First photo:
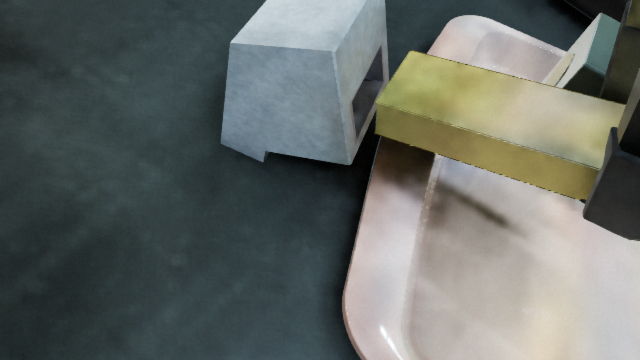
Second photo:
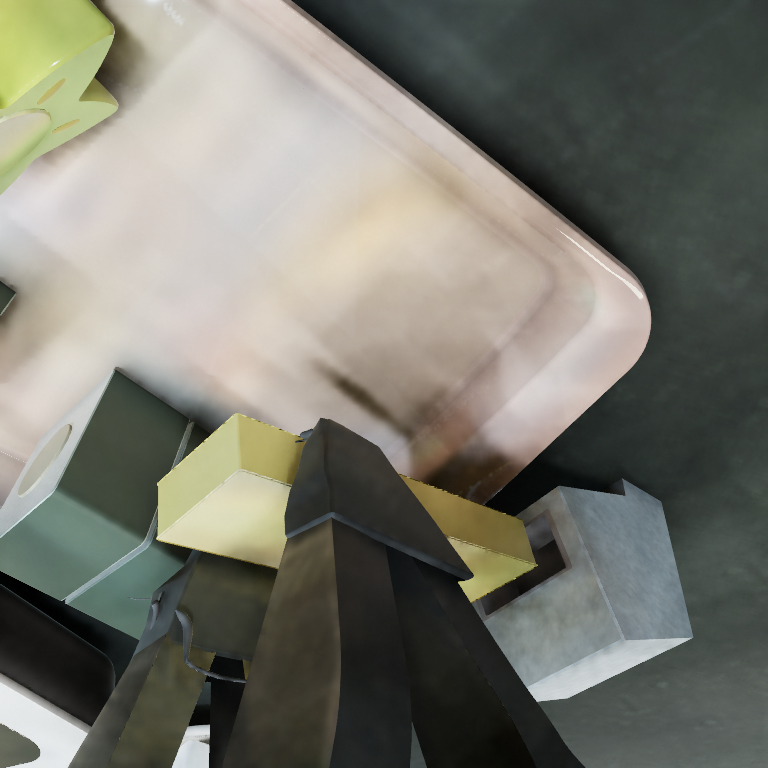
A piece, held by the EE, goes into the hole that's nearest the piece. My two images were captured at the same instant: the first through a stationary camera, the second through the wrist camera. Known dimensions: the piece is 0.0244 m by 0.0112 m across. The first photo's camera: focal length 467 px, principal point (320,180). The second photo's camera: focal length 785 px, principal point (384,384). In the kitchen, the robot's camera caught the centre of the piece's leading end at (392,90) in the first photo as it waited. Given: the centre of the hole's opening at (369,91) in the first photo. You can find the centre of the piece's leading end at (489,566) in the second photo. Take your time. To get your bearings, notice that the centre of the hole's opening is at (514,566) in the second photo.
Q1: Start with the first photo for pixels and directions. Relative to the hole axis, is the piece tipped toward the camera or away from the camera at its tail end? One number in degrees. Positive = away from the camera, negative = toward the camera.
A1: -1
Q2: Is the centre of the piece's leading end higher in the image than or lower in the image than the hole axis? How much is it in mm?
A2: higher, 0.7 mm
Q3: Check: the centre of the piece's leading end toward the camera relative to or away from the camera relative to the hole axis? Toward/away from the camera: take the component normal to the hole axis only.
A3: away
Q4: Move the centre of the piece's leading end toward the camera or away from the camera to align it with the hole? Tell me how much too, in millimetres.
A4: toward, 2.1 mm
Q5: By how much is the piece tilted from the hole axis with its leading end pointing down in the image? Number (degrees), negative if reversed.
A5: -9
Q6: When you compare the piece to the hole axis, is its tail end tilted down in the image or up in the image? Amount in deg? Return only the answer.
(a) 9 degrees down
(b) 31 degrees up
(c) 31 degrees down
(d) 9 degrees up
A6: a
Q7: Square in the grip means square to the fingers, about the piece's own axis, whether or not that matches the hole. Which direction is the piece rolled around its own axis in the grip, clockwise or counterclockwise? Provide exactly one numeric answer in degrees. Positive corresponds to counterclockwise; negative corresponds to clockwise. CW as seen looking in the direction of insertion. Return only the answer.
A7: +1
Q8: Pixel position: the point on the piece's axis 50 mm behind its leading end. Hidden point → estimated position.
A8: (589,147)
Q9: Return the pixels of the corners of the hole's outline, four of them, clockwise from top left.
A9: (381,44), (383,81), (356,139), (351,102)
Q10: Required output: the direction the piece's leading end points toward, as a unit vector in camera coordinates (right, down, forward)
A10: [-0.88, -0.33, 0.33]
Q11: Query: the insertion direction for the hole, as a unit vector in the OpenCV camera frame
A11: [-0.92, -0.17, 0.35]
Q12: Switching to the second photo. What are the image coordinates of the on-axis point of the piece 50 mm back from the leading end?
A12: (318,514)
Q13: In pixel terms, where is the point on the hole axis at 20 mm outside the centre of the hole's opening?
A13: (451,563)
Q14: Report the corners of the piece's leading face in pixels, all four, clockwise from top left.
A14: (445,567), (524,519), (539,566), (456,612)
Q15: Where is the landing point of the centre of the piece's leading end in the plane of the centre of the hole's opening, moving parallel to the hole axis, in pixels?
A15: (507,567)
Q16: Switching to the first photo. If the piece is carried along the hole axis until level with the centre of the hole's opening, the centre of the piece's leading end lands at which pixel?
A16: (371,88)
